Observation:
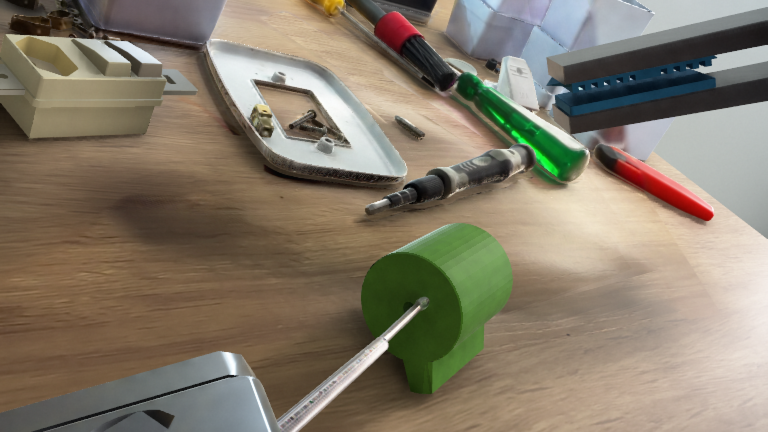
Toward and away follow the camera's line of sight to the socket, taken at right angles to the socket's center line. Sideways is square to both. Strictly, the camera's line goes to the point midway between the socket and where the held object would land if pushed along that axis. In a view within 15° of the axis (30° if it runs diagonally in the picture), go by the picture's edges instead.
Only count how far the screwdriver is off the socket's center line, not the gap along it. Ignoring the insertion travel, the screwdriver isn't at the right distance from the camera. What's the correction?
Move it farther from the camera.
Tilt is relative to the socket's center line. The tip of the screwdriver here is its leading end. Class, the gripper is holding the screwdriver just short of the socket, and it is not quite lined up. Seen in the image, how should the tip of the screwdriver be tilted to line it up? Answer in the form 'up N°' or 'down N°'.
down 5°
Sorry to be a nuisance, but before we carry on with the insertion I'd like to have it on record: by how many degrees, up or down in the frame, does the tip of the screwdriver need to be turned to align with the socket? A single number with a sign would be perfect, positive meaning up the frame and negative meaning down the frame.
-5°
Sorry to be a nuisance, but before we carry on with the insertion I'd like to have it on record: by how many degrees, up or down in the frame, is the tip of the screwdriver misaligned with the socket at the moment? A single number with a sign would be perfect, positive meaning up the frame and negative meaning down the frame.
+5°
